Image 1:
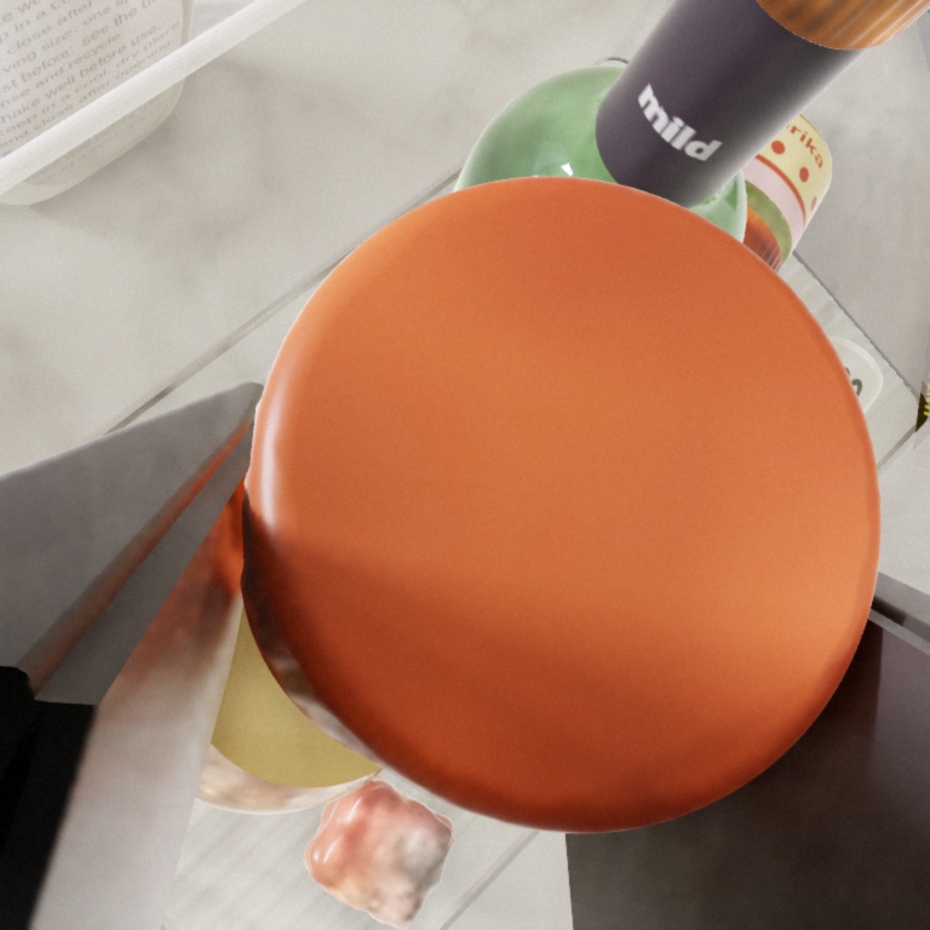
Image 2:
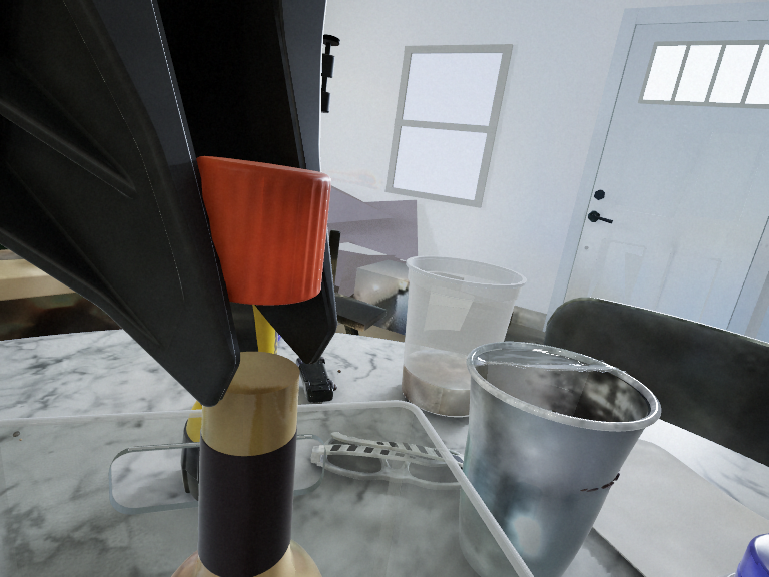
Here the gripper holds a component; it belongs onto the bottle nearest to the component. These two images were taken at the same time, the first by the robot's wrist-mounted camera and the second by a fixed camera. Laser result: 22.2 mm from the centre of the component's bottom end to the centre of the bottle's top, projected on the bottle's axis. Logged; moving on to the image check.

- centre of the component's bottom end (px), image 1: (456, 552)
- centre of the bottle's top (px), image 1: (318, 646)
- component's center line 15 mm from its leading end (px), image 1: (539, 508)
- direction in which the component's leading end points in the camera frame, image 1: [-0.23, 0.20, 0.95]
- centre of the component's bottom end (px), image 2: (258, 283)
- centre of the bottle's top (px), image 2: (253, 370)
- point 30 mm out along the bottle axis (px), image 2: (260, 236)
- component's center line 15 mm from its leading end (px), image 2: (263, 204)
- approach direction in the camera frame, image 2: [-0.13, 0.96, 0.26]
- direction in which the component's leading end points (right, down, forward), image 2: [-0.15, 0.95, 0.28]
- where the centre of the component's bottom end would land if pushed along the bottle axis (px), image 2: (253, 387)
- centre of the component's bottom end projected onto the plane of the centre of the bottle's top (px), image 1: (396, 579)

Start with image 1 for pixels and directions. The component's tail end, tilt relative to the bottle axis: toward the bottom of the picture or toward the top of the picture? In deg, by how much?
1° up

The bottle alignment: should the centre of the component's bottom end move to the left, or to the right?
left

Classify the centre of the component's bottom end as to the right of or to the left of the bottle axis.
right

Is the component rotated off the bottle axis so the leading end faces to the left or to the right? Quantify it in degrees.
1° left

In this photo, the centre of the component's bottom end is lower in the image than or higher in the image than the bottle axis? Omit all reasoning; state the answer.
higher

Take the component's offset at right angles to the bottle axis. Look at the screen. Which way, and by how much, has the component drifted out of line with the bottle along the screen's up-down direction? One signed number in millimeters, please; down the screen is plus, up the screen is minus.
-5 mm
